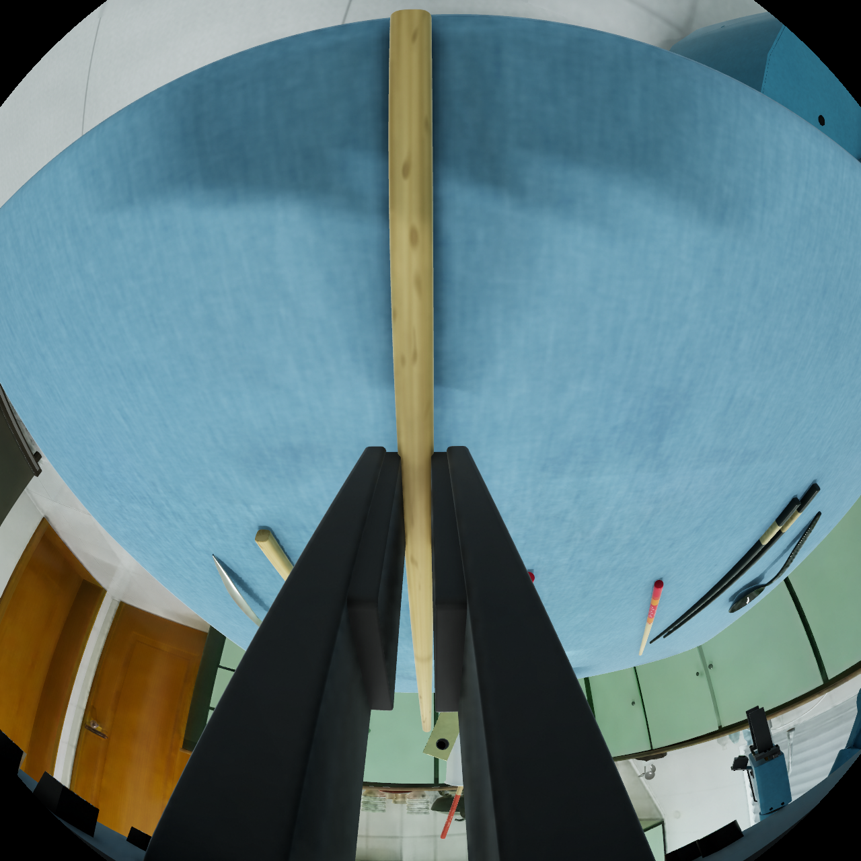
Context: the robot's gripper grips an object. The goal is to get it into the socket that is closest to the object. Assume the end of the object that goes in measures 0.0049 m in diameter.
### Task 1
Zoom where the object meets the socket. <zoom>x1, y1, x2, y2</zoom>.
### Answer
<zoom>380, 700, 480, 800</zoom>
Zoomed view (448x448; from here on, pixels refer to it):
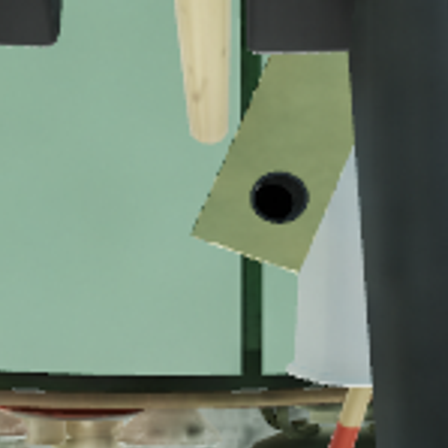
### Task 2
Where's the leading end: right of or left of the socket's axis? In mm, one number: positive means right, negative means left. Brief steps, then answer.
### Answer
Leading end at [209, 129], socket at [279, 197]
Gap along the axis ≈ 32.1 mm
Pushed straight in, it lands at [211, 144]
Its miss has a component of 67.4 px left
Scale that way ≈ 8.4 px/mm
Offset = 67.4 / 8.4 = 8.0 mm
So: -8.0
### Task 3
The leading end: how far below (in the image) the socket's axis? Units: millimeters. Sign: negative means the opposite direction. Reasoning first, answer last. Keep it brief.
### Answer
Leading end at [209, 129], socket at [279, 197]
Gap along the axis ≈ 32.1 mm
Pushed straight in, it lands at [211, 144]
Its miss has a component of 53.2 px up in the image
Scale that way ≈ 7.51 px/mm
Offset = 53.2 / 7.51 = 7.1 mm
So: -7.1
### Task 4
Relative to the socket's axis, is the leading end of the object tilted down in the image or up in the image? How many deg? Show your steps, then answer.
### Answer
Leading end at [209, 129]
20 mm back along its center line: [206, 64]
If it were straight, that would be at [207, 116]
The difference has a component of 52.2 px up in the image
At about 9.74 px/mm, that's 52.2 / 9.74 = 5.4 mm
Its back end leans asin(5.4 / 20) = 16° that way, so its leading end points down in the image
So: down, 16 degrees
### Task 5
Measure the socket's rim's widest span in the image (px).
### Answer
50 px
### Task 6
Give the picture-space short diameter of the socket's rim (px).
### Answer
44 px
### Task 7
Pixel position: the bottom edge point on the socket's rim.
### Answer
[279, 219]
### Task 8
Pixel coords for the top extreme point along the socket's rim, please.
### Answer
[279, 175]
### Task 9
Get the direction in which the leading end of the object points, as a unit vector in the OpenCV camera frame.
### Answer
[0.01, 0.91, 0.42]
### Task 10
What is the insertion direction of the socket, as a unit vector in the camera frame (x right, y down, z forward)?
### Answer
[0.00, 0.76, 0.65]
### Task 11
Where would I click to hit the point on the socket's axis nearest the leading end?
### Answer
[288, 190]
